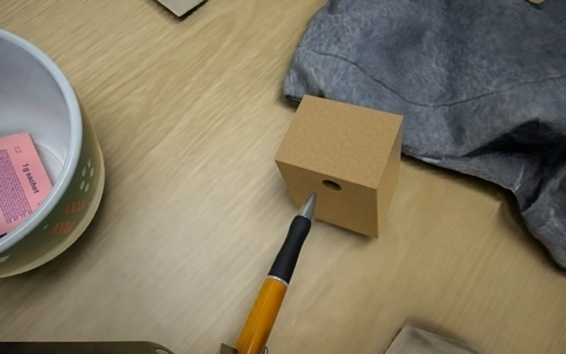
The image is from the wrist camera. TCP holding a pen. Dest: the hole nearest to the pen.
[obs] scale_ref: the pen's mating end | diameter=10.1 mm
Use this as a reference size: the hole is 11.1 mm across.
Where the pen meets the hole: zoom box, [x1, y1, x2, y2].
[250, 150, 370, 270]
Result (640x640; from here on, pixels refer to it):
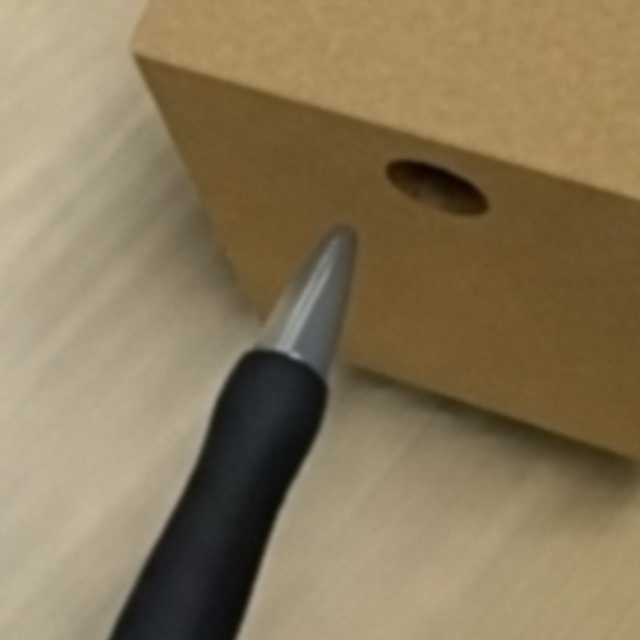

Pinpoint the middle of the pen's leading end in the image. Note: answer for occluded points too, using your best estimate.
(345, 230)

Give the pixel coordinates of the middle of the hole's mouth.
(436, 188)

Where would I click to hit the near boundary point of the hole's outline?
(445, 169)

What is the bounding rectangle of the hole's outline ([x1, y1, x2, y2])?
[385, 159, 488, 216]

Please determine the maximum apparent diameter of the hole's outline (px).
111 px

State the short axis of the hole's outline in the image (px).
41 px

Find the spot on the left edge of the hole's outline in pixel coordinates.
(385, 167)

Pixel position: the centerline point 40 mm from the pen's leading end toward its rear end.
(198, 580)

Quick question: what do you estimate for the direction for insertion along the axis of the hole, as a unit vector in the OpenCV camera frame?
[0.40, -0.85, 0.34]

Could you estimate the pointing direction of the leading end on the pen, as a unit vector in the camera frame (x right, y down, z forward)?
[0.37, -0.77, 0.52]

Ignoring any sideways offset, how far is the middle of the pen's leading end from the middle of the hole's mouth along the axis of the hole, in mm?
7 mm

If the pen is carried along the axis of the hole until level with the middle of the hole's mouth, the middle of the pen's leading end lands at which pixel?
(372, 168)

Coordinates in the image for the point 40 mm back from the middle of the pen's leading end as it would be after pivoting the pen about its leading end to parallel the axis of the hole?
(188, 601)

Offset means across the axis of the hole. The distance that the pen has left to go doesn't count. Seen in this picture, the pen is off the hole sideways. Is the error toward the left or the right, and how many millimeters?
Toward the left, 7 mm

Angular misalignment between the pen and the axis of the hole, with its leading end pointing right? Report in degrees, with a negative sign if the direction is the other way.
0

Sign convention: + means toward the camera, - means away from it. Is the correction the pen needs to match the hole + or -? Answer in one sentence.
The correction is +.

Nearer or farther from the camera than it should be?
farther

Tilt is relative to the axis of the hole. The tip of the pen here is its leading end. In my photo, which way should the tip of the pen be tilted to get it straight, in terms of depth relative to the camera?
Toward the camera
